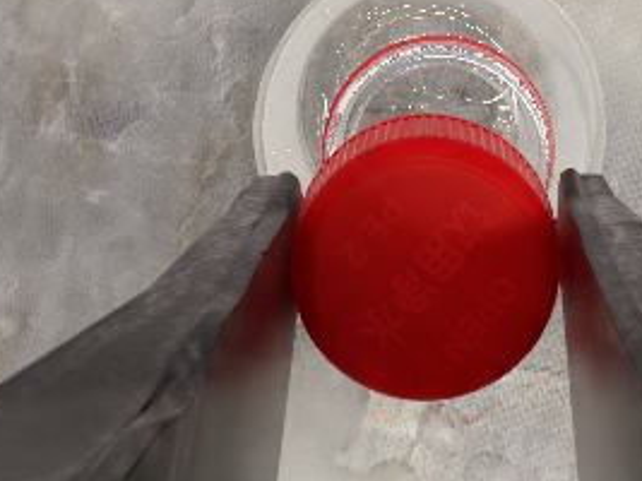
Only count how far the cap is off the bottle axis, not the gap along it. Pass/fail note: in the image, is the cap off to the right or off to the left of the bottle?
Off to the left
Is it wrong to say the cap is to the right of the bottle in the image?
Yes
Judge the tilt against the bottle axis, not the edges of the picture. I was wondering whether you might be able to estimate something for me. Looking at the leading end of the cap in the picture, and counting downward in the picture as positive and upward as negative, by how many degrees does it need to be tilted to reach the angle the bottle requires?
+9°
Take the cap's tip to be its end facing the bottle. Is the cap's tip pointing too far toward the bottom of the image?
No
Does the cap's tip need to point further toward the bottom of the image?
Yes
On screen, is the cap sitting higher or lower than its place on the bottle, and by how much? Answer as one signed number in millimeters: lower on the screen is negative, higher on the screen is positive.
-9 mm
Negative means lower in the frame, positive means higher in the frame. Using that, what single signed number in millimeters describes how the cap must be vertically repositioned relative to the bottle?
+9 mm
